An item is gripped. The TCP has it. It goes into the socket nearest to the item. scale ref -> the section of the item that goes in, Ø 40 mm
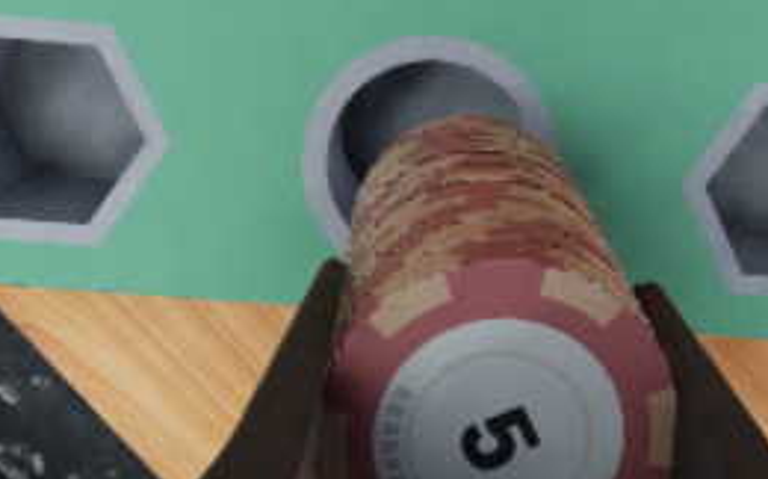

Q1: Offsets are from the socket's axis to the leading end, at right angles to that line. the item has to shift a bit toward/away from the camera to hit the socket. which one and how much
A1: toward, 5.2 mm
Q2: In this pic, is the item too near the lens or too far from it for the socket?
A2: Too far
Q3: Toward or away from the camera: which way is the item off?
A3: Away from the camera
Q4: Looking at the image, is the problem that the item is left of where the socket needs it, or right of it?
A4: It's right of it.
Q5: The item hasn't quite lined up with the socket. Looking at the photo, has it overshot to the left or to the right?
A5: It has overshot to the right.
